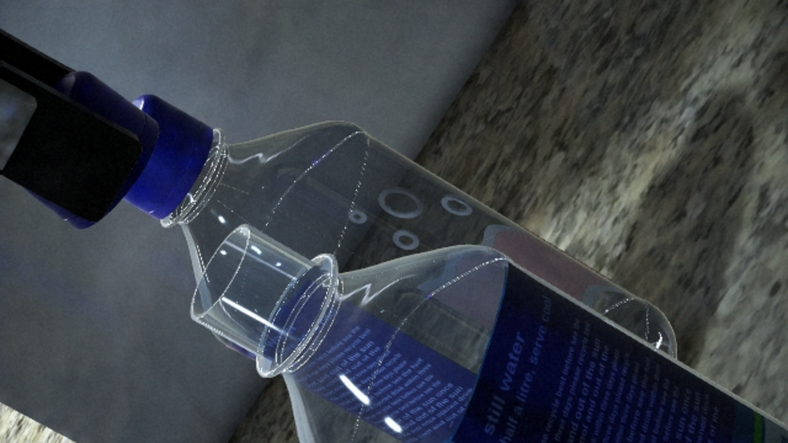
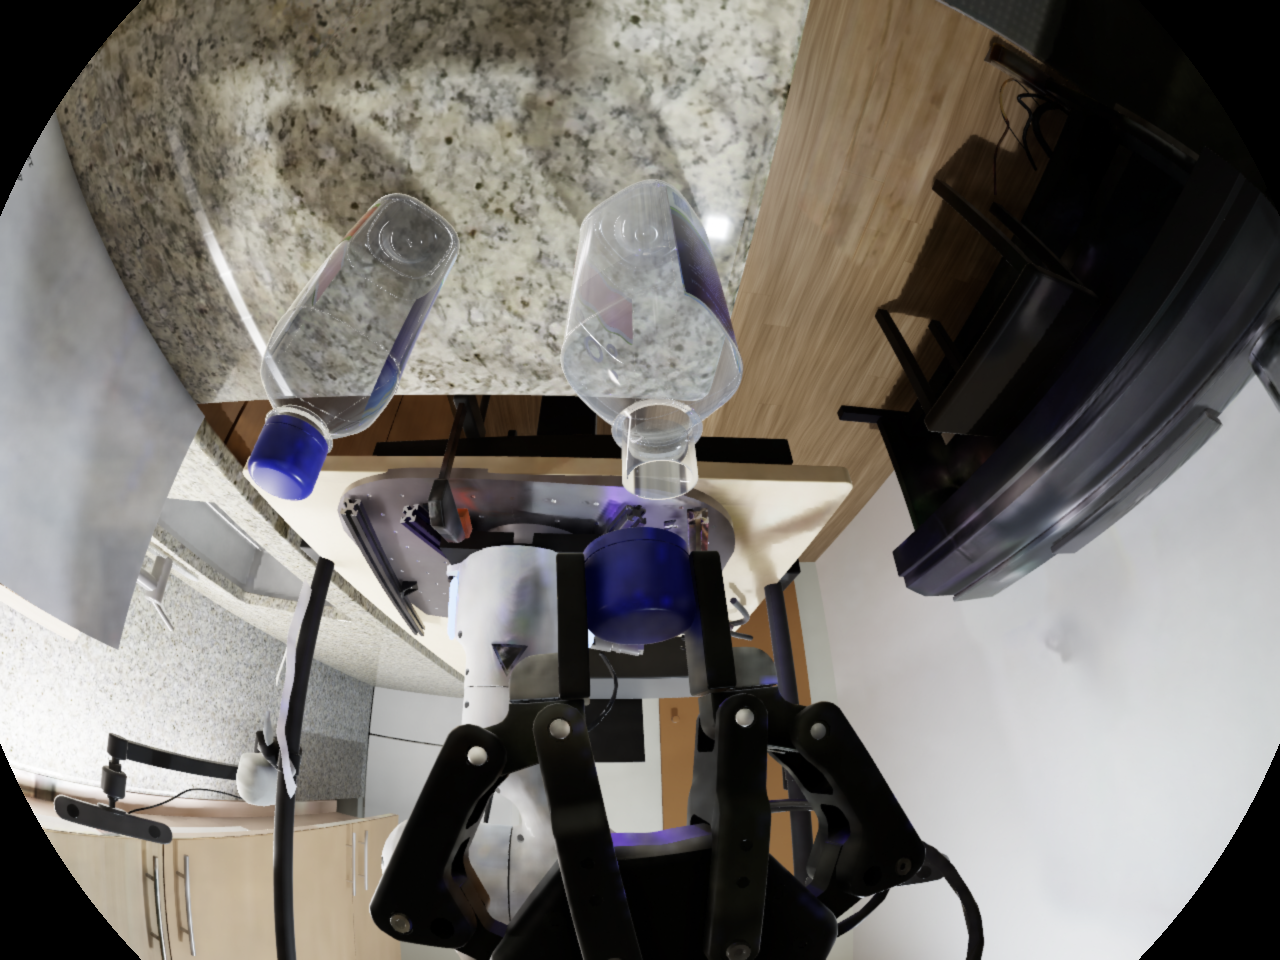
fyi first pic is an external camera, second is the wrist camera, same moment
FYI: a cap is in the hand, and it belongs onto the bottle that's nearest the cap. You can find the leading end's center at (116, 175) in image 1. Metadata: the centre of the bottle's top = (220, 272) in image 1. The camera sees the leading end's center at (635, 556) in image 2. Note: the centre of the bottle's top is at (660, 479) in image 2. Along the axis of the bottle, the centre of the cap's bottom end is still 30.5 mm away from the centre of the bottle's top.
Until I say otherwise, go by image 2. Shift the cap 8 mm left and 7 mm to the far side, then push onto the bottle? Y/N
No. That move goes the wrong way. Swing the cap's back end 4° left and 7° to the far side, pivoting on its leading end. Shift the cap 8 mm right and 7 mm to the far side. Then guide it straight on.
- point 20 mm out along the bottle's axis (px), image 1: (146, 229)
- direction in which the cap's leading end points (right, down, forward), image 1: [0.73, 0.57, 0.38]
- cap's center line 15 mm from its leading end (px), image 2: (640, 604)
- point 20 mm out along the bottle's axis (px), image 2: (663, 534)
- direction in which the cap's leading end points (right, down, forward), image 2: [-0.08, -0.76, 0.64]
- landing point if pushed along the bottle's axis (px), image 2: (634, 468)
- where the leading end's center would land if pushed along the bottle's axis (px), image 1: (228, 239)
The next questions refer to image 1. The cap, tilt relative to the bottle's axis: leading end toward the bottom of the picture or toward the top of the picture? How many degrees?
6° down
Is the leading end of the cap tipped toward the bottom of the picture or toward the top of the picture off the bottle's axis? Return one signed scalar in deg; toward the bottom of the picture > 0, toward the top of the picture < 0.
6
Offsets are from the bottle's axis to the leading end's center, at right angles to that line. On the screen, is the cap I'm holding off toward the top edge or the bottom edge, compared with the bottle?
top
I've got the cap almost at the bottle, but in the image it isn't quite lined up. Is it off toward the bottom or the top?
top
